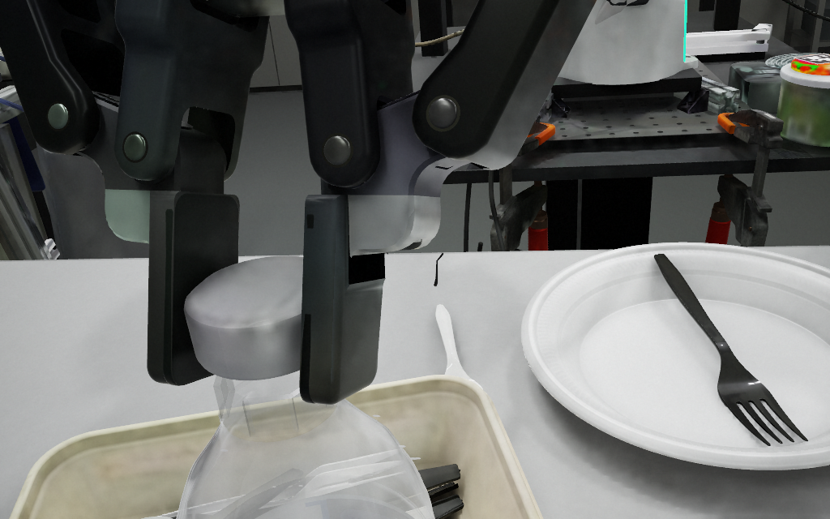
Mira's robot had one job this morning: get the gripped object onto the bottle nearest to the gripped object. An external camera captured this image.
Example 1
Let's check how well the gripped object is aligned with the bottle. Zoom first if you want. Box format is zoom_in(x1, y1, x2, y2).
zoom_in(130, 250, 360, 480)
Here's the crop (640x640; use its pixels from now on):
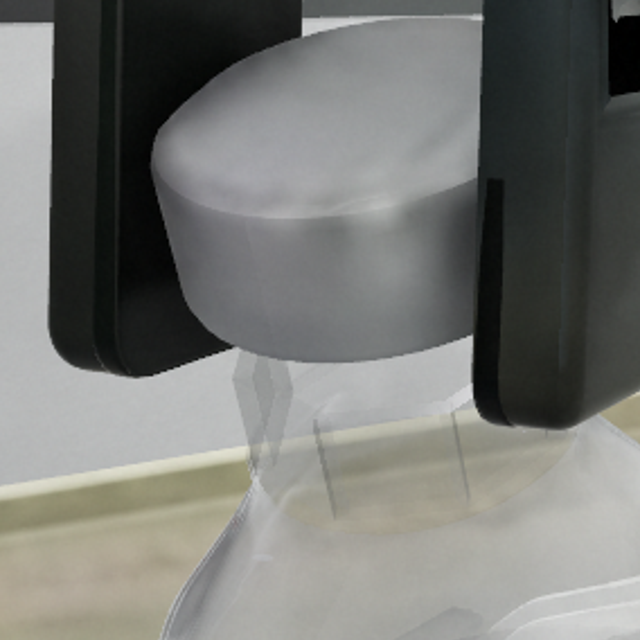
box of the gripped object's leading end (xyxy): [185, 147, 595, 371]
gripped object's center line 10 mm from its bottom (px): (367,129)

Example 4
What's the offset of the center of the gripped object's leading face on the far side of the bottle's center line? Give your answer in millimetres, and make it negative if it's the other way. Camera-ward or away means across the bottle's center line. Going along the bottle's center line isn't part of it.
2

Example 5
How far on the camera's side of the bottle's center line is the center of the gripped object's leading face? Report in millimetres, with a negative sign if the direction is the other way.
-2
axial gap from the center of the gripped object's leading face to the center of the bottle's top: 5 mm
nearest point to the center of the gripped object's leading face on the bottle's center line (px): (387,265)

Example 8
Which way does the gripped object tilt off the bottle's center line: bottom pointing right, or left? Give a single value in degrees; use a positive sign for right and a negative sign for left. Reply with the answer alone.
0

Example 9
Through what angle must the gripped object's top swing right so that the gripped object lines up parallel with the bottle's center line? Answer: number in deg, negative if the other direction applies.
0

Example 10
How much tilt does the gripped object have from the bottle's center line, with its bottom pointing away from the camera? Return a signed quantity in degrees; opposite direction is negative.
-1

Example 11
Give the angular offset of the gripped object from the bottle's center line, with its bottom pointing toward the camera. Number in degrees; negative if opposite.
1
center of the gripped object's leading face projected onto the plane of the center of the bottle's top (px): (404,307)
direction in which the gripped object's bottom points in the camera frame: [0.09, 0.89, 0.44]
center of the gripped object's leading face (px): (392,249)
